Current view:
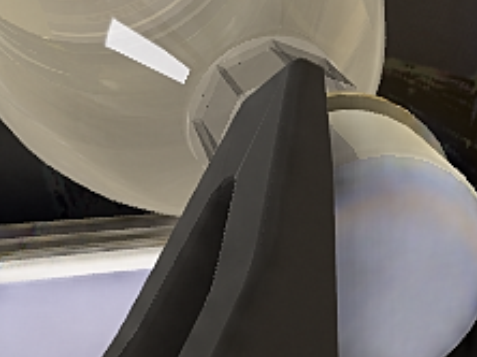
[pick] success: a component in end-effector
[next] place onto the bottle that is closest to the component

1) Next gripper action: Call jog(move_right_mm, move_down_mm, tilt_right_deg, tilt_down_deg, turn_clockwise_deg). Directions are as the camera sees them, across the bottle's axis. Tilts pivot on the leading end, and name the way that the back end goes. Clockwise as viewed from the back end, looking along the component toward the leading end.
jog(3.6, 2.1, 3, 3, 0)
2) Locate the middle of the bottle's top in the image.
(296, 148)
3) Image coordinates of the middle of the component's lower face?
(332, 213)
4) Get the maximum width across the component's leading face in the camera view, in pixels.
255
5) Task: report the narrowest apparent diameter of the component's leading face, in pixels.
227
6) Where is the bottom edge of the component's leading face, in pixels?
(332, 330)
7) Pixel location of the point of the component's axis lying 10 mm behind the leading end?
(356, 245)
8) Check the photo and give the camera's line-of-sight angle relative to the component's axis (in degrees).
28
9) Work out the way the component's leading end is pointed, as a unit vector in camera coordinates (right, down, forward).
[-0.22, -0.21, 0.95]
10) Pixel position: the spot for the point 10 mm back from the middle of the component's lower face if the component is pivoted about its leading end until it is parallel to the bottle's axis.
(360, 249)
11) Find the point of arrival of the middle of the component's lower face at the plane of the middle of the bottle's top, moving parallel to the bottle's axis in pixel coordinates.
(273, 137)
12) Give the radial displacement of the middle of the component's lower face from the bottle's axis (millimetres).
4
